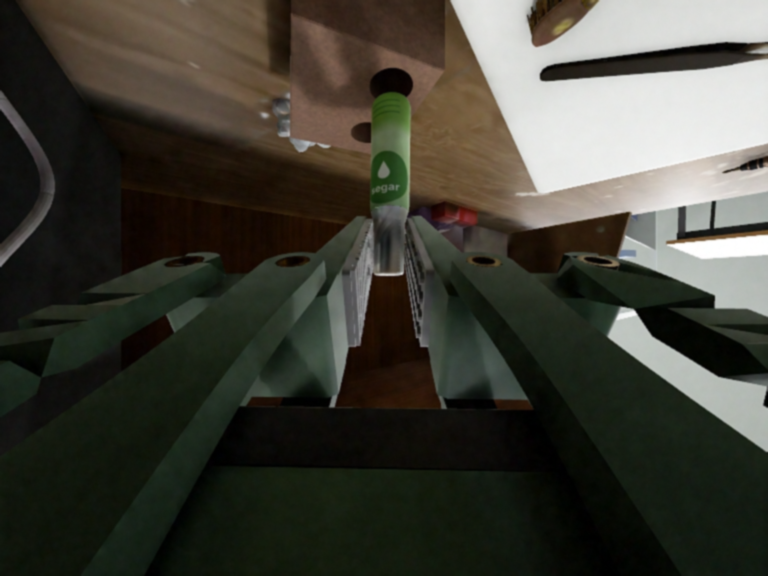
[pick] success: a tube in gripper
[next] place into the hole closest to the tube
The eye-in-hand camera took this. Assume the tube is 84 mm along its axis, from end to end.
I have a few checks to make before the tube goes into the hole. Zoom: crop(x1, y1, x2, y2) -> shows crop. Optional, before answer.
crop(280, 30, 490, 240)
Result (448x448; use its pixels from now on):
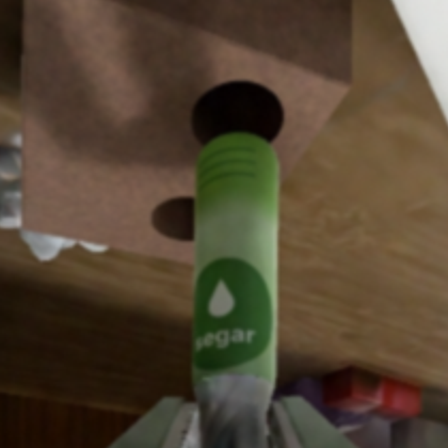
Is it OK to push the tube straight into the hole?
No. Move the tube 2.9 mm closer to the camera. Then guide it straight in.
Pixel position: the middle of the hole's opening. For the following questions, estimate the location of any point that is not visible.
(236, 121)
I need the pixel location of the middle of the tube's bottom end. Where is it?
(236, 161)
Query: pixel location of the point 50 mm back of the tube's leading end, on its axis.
(237, 375)
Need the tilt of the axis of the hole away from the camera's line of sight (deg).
51°
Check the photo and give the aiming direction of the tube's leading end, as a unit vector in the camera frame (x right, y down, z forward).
[0.00, -1.00, 0.02]
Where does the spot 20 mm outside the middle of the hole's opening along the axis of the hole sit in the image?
(236, 209)
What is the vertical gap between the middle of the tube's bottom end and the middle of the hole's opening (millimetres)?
7.1 mm
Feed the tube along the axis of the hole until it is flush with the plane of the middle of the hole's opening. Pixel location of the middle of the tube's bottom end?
(236, 131)
